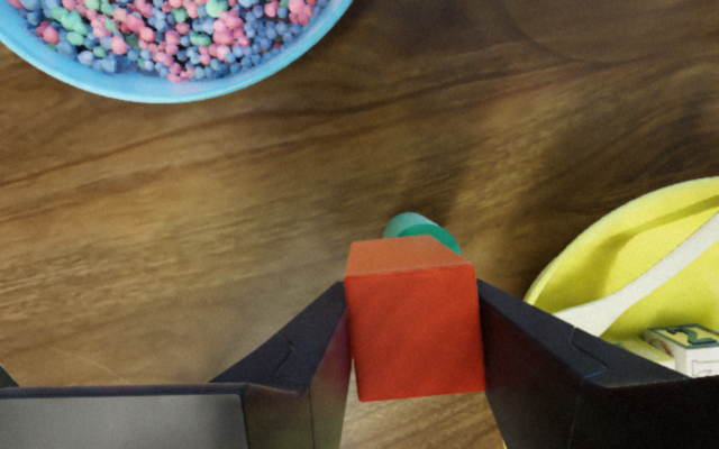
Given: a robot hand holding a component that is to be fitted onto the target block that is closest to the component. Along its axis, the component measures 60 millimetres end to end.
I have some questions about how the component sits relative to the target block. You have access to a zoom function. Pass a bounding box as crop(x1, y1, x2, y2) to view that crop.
crop(320, 190, 520, 390)
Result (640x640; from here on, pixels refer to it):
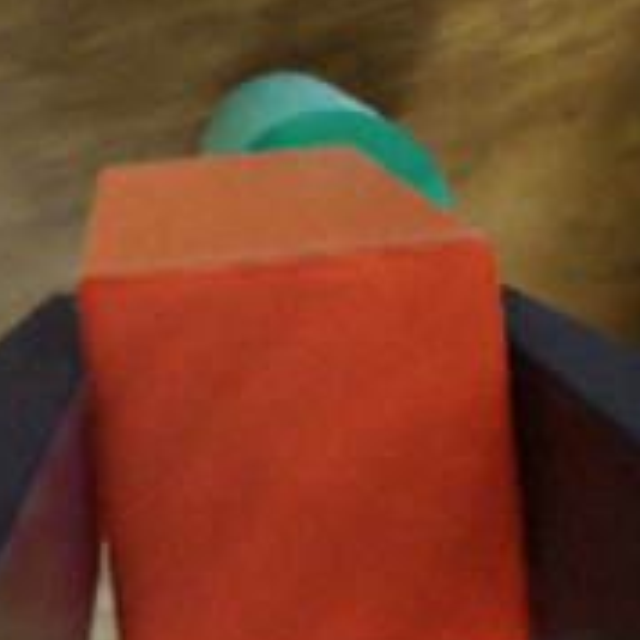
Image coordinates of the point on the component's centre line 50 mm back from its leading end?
(291, 415)
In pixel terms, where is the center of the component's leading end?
(241, 280)
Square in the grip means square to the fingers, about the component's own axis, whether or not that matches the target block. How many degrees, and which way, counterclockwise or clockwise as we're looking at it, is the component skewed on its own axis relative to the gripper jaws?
6 degrees counterclockwise
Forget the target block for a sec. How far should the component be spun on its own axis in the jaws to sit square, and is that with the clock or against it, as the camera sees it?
6 degrees with the clock
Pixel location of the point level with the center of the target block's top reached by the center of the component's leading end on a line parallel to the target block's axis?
(232, 258)
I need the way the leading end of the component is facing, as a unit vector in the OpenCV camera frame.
[0.01, -0.08, 1.00]
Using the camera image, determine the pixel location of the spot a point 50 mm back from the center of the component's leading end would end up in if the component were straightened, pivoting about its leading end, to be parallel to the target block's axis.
(294, 419)
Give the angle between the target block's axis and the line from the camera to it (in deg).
13 degrees
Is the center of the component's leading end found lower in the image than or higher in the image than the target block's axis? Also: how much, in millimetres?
lower, 4.5 mm
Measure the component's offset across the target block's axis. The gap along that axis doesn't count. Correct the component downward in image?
No
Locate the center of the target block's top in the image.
(334, 222)
